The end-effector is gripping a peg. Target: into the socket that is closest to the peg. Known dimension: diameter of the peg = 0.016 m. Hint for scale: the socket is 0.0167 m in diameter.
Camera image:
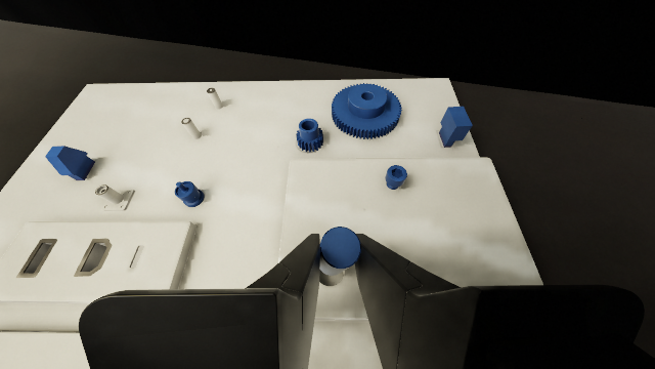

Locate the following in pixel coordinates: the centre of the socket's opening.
(329, 270)
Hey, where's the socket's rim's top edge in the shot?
(329, 255)
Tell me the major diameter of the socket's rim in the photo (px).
30 px
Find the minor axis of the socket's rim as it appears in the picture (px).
29 px
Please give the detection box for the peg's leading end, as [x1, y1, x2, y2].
[317, 246, 345, 275]
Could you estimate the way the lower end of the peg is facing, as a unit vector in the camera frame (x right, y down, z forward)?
[-0.06, 0.40, 0.91]
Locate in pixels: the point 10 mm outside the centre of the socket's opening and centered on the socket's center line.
(329, 266)
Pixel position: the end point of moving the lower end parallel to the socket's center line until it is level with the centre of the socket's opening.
(331, 262)
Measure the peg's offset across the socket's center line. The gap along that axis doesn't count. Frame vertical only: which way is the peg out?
Toward the top
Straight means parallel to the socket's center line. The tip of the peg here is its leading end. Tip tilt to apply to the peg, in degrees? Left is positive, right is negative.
-5°
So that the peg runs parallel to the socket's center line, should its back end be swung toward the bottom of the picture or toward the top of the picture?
up
